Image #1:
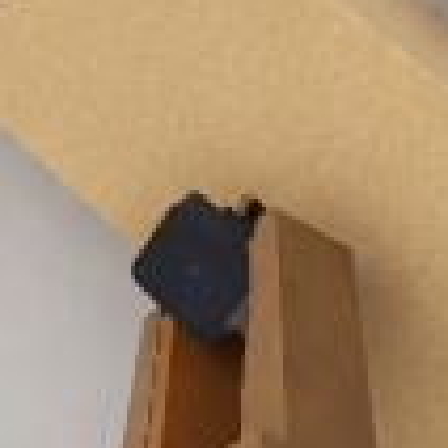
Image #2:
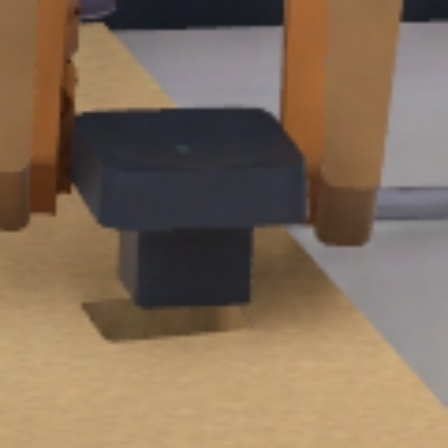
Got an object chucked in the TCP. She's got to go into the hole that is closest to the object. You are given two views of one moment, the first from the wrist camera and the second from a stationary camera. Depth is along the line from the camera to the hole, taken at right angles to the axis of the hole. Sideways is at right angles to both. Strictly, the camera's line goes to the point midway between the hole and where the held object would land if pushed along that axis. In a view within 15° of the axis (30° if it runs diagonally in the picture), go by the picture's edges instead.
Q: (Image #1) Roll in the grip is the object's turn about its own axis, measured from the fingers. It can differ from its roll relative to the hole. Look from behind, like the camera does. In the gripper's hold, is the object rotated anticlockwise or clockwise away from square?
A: It's rotated anticlockwise by 12 degrees.
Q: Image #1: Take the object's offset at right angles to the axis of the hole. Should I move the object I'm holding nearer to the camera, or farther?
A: I should move it nearer.
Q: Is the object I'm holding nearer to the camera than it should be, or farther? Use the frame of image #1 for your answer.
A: It's farther than it should be.
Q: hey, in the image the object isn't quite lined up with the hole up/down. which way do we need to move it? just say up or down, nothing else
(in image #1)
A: down
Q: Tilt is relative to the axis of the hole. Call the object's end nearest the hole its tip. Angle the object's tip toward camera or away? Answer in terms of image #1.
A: away
